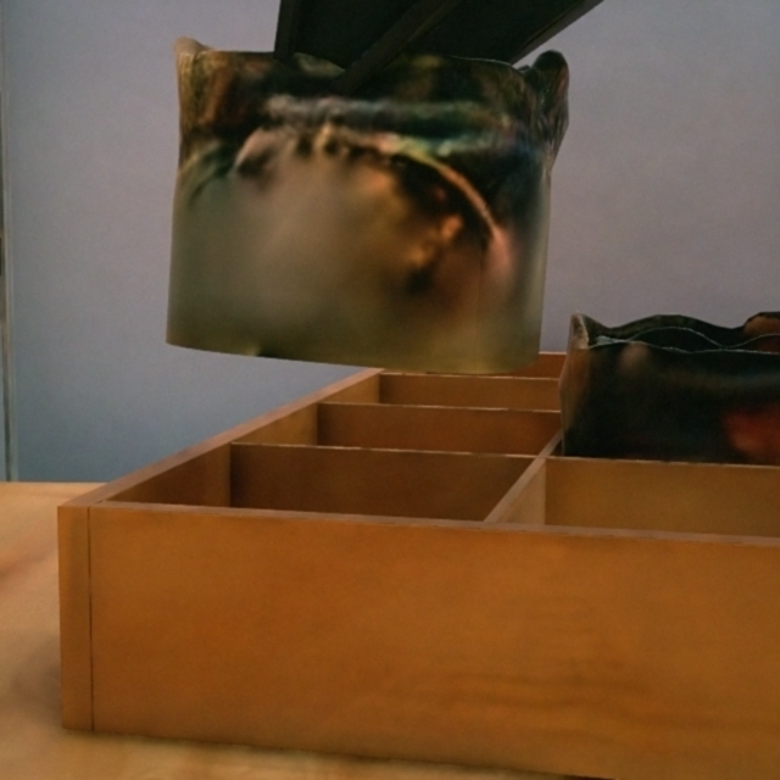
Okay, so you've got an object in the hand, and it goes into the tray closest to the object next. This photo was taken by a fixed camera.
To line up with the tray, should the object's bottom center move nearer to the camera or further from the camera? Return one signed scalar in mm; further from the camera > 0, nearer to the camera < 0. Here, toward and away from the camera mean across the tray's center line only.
7.2

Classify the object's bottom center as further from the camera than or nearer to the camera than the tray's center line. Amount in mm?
7.2 mm nearer
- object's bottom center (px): [358, 352]
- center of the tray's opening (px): [337, 478]
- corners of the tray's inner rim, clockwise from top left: [100, 503], [229, 443], [536, 457], [480, 524]
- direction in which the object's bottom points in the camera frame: [-0.07, 0.99, 0.11]
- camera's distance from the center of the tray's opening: 35.1 cm
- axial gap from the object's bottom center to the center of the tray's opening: 30.0 mm
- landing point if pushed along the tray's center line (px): [358, 484]
